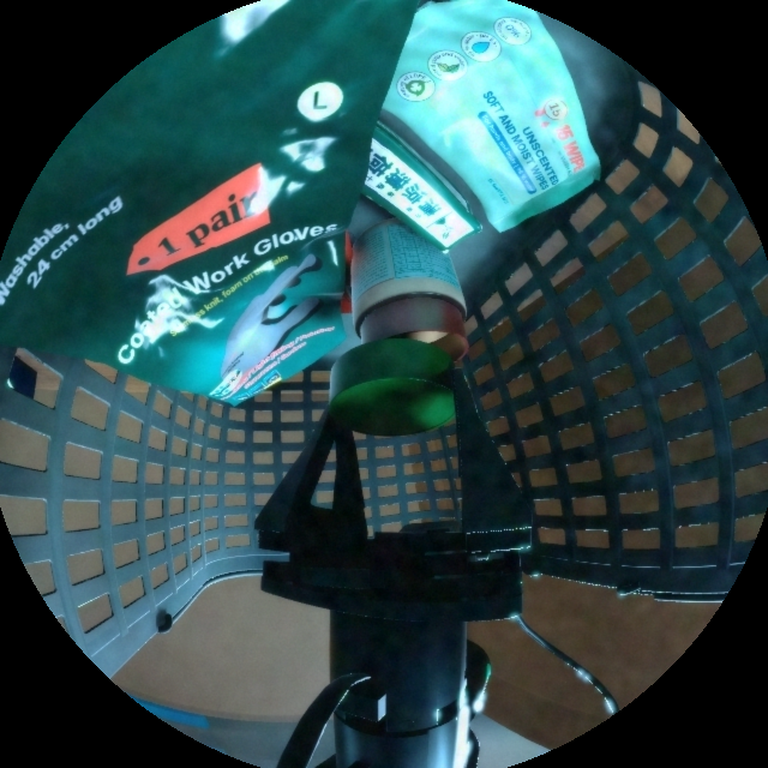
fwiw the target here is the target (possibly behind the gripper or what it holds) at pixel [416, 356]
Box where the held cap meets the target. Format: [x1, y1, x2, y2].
[240, 210, 500, 470]
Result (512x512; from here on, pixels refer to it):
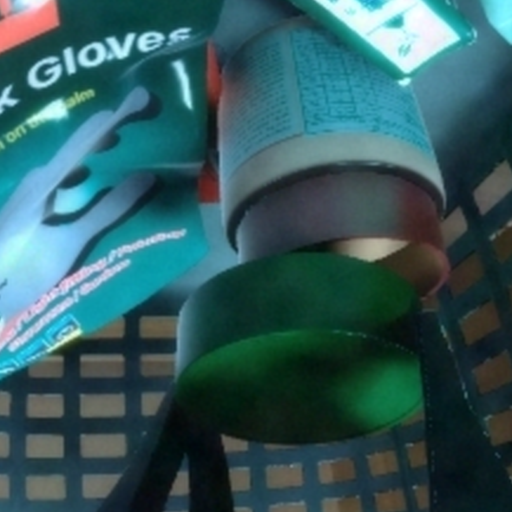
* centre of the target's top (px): (346, 287)
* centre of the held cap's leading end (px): (302, 332)
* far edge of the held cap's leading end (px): (312, 386)
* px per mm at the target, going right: 3.6
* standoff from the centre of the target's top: 0.0116 m
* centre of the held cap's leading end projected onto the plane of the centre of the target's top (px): (297, 293)
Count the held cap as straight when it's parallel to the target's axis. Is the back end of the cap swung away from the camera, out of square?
No
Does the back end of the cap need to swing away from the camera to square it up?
Yes
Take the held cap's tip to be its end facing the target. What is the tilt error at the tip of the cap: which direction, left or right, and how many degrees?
Right, 2°
